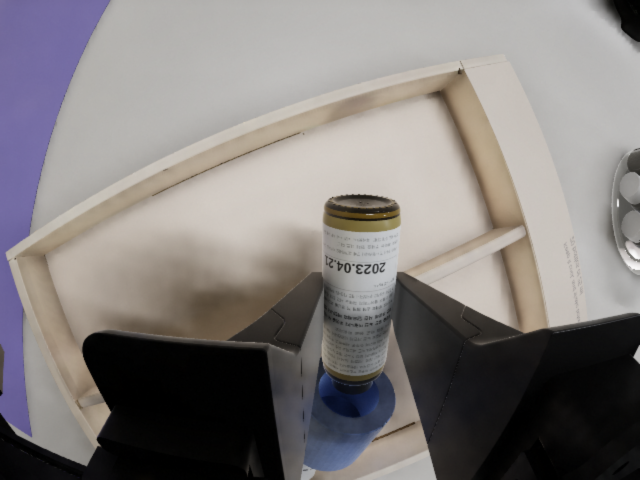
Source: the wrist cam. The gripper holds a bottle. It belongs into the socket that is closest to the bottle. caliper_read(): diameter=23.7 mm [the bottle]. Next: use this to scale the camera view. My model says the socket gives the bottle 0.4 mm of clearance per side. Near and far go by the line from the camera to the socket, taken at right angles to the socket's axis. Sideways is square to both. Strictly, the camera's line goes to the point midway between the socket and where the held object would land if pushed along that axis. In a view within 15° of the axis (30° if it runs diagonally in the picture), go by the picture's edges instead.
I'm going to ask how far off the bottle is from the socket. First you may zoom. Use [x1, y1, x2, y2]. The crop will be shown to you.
[180, 160, 500, 480]
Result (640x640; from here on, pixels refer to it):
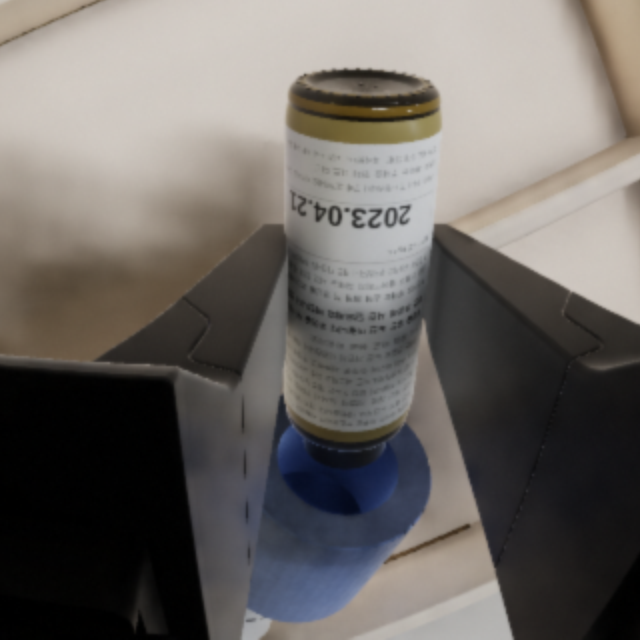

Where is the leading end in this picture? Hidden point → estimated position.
(344,440)

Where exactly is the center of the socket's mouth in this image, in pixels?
(339,461)

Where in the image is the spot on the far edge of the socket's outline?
(360,419)

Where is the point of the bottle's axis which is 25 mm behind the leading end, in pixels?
(351,336)

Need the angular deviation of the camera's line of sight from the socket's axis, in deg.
37

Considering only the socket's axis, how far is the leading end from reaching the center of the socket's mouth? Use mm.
3.6 mm

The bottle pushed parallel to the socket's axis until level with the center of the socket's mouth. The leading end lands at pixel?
(339,450)

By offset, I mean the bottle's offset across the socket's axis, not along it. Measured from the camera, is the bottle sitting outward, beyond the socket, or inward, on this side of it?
Outward

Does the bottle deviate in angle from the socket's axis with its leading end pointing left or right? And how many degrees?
16 deg right

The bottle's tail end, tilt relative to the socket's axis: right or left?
left

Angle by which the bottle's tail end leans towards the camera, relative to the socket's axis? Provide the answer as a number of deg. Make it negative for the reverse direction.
-6
